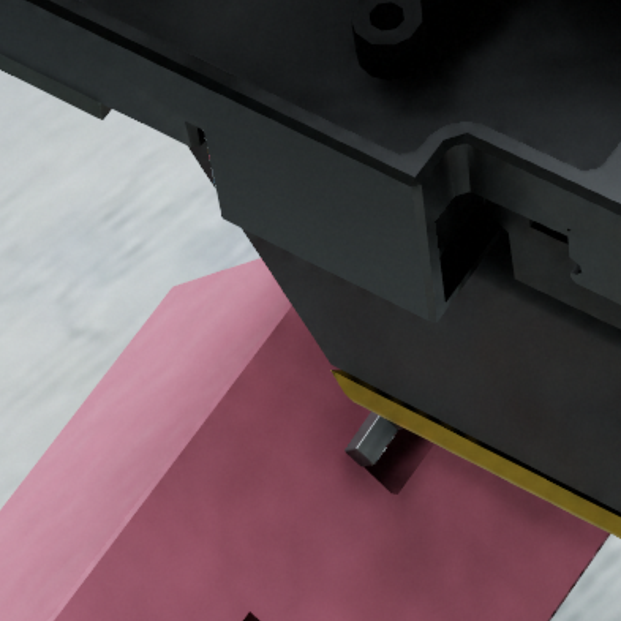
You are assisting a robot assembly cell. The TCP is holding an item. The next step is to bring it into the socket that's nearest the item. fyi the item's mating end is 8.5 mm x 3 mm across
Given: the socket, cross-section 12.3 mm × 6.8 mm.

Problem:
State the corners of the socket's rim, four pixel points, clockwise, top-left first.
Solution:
(413, 373), (456, 414), (395, 497), (352, 456)
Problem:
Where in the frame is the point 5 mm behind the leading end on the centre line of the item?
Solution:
(394, 425)
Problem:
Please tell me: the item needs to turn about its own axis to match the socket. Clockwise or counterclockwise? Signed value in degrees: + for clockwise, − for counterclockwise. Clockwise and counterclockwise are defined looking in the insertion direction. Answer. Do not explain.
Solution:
+1
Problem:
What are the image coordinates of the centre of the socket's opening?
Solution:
(404, 435)
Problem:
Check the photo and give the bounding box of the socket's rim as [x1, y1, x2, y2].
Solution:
[352, 373, 456, 497]
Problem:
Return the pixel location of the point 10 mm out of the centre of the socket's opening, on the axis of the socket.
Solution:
(448, 425)
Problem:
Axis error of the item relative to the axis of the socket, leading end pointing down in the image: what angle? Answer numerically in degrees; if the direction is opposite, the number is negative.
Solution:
0
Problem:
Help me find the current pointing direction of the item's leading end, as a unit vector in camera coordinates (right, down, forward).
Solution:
[-0.48, 0.05, 0.87]
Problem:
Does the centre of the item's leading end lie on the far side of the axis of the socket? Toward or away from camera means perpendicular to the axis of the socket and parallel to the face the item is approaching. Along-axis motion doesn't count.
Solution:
No
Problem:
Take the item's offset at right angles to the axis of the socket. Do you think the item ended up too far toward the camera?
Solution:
Yes
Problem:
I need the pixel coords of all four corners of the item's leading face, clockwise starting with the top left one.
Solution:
(383, 392), (402, 410), (361, 468), (342, 451)
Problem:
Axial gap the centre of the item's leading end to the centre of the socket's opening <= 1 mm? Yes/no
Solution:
Yes
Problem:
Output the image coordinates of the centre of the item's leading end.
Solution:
(372, 430)
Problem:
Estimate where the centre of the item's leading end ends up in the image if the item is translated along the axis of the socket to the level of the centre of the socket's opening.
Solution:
(370, 431)
